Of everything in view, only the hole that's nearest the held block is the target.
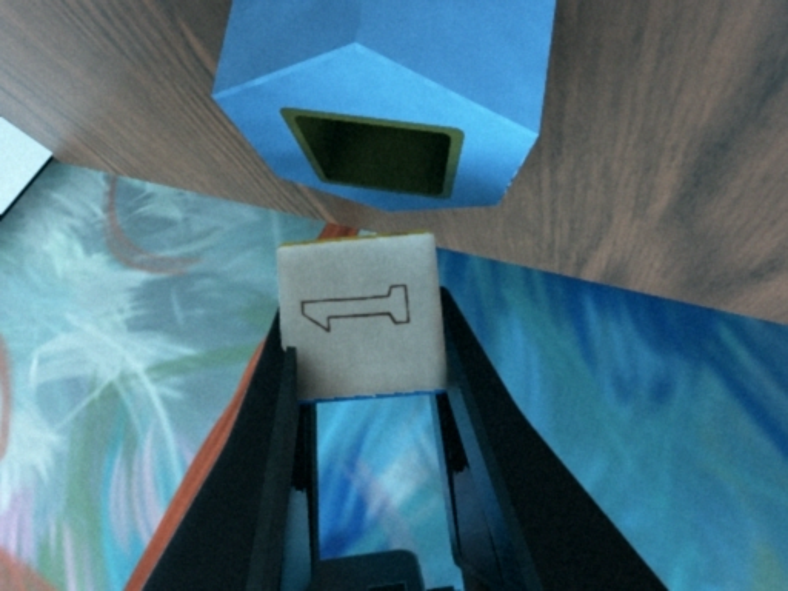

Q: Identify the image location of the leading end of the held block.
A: (363, 251)

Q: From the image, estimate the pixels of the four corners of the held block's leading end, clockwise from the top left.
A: (272, 242), (434, 227), (428, 257), (313, 267)

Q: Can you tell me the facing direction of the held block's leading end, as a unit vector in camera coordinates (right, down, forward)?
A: [-0.08, -0.99, 0.09]

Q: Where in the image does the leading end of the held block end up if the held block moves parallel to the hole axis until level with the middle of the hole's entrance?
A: (378, 163)

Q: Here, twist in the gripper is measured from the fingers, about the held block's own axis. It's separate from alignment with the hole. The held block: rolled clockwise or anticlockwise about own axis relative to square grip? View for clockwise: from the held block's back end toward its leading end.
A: anticlockwise

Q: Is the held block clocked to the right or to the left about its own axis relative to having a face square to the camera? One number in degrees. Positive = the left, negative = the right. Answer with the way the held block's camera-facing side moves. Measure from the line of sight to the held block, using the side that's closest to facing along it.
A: 6.3

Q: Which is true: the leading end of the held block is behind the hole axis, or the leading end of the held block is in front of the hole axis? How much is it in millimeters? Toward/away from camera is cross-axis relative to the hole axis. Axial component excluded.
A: behind, 0.9 mm
